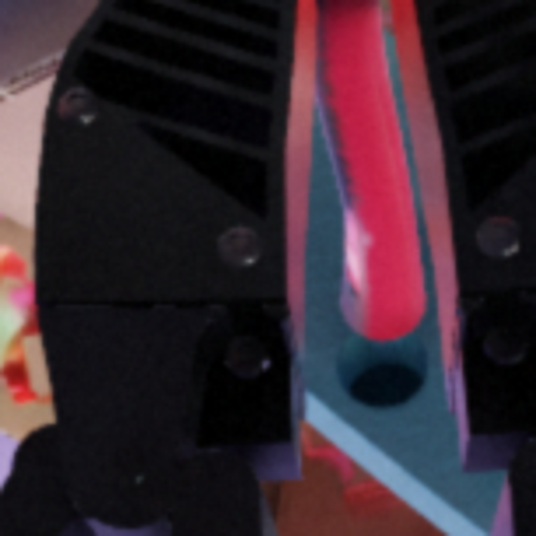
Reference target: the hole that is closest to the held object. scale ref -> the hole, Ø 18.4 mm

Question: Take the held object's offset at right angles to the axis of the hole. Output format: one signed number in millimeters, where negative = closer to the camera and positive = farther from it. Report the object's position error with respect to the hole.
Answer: 9.4
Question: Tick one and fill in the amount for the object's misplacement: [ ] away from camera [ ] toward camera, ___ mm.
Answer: Away from camera, 9.4 mm
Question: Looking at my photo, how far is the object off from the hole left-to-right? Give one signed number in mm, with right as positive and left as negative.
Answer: +2.0 mm
